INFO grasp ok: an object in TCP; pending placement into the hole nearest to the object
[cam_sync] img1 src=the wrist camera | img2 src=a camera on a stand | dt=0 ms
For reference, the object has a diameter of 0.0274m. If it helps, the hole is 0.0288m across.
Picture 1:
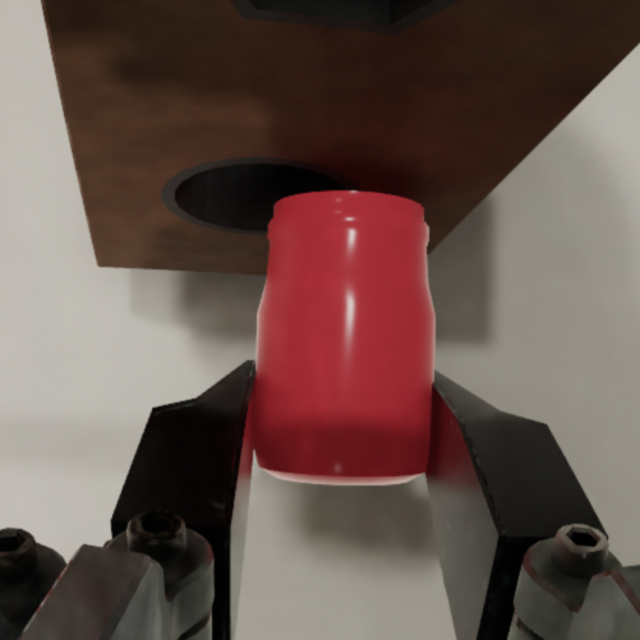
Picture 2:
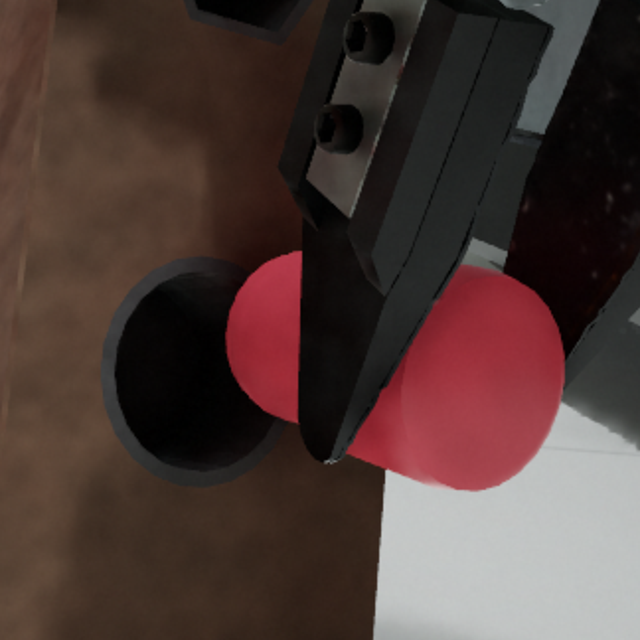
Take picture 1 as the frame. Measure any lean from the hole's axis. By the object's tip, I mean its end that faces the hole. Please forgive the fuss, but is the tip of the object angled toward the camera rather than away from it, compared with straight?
Yes

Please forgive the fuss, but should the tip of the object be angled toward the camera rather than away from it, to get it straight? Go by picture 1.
No

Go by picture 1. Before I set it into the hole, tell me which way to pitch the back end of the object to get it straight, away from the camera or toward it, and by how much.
Toward the camera by 9°

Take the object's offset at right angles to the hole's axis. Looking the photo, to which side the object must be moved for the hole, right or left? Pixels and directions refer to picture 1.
Left

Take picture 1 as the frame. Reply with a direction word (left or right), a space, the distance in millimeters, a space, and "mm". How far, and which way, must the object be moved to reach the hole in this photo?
left 13.8 mm

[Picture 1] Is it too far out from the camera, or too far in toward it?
Too far in toward the camera, 5.0 mm.
